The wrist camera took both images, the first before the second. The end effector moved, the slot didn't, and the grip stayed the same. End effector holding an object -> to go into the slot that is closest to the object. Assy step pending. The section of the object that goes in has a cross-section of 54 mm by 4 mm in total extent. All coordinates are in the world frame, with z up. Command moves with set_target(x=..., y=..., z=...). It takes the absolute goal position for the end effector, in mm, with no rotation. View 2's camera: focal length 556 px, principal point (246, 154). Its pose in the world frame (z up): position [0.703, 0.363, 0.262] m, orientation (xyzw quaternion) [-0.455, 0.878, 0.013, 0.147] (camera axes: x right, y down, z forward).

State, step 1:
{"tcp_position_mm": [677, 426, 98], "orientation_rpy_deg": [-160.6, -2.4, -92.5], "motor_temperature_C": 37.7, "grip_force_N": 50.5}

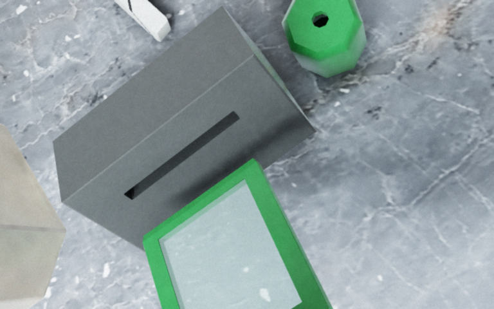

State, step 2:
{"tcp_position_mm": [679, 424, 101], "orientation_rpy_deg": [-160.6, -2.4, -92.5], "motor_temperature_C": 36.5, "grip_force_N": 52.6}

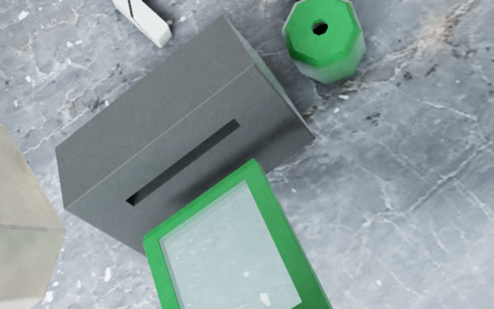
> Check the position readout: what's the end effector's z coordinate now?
101 mm

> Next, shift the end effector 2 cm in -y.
set_target(x=679, y=404, z=101)

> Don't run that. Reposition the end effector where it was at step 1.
set_target(x=677, y=426, z=98)
